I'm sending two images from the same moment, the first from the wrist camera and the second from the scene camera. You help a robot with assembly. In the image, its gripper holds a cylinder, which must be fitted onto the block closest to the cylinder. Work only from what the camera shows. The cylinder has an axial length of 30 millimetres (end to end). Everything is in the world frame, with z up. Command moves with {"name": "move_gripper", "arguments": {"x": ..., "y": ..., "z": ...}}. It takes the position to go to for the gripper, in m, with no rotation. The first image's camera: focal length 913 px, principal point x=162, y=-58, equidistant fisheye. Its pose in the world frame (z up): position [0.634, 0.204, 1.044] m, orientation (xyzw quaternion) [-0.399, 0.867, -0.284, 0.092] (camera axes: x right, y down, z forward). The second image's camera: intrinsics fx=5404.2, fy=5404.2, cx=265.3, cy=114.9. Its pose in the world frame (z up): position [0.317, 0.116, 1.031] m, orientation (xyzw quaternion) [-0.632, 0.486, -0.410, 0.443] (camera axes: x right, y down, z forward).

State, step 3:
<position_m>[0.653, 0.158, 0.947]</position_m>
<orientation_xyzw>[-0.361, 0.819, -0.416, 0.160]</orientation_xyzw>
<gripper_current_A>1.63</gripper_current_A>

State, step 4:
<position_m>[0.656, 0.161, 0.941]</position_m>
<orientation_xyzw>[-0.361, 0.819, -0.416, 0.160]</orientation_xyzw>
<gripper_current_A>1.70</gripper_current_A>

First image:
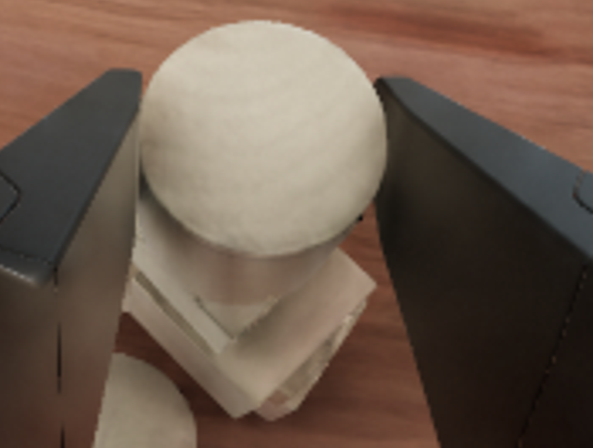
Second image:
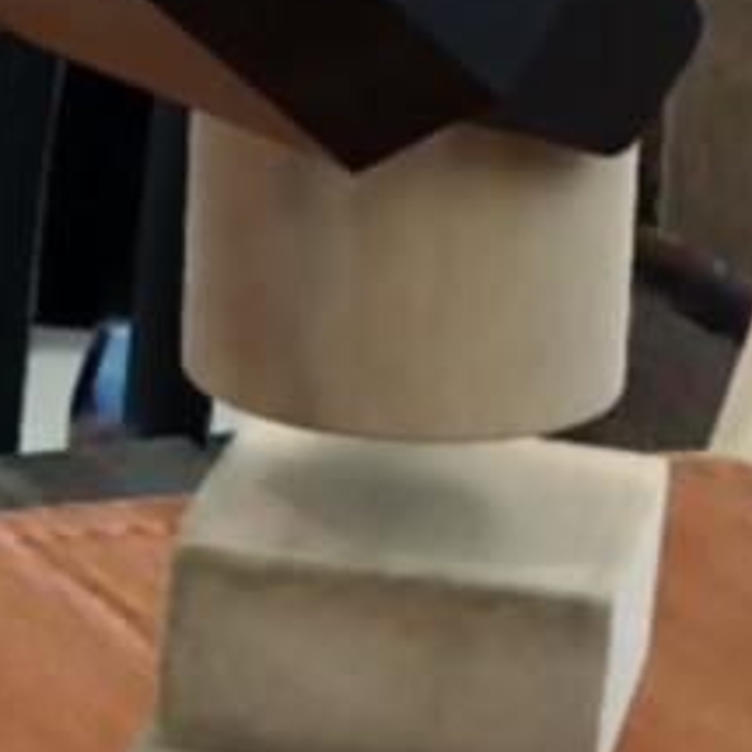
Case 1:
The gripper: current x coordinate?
0.656 m

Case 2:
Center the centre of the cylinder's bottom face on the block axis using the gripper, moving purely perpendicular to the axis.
{"name": "move_gripper", "arguments": {"x": 0.657, "y": 0.159, "z": 0.941}}

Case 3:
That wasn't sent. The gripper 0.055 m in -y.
{"name": "move_gripper", "arguments": {"x": 0.656, "y": 0.106, "z": 0.941}}

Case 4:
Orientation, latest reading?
[-0.361, 0.819, -0.416, 0.160]
